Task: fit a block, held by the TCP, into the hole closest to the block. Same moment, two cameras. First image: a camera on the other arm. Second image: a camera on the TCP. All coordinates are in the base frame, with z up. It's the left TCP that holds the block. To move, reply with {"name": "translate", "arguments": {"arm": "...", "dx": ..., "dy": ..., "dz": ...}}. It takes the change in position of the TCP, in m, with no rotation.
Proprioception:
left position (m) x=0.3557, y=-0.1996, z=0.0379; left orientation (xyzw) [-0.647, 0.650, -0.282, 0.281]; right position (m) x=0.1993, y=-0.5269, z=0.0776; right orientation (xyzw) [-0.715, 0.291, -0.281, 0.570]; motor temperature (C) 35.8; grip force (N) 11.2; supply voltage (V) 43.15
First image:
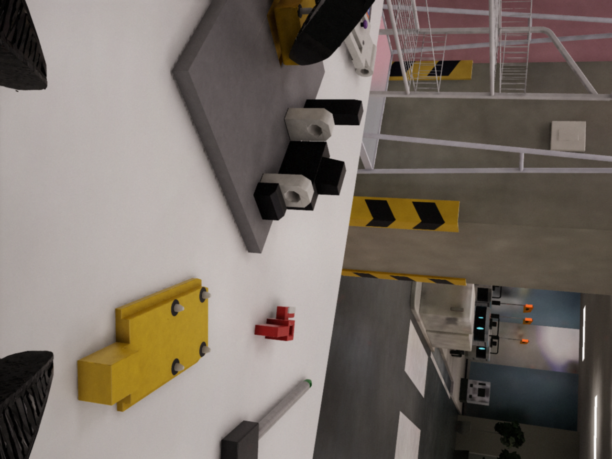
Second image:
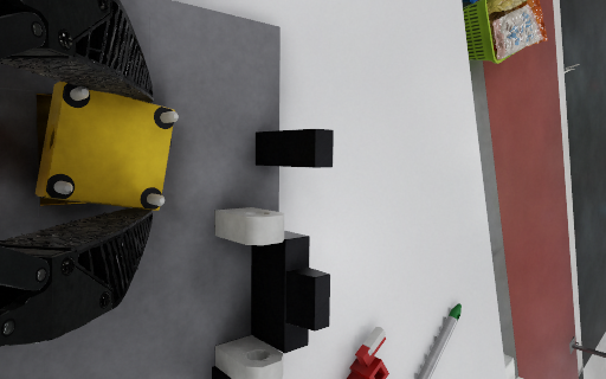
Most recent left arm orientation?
[-0.647, 0.650, -0.282, 0.281]

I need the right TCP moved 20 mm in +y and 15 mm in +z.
{"name": "translate", "arguments": {"arm": "right", "dx": 0.0000, "dy": 0.0200, "dz": 0.0150}}
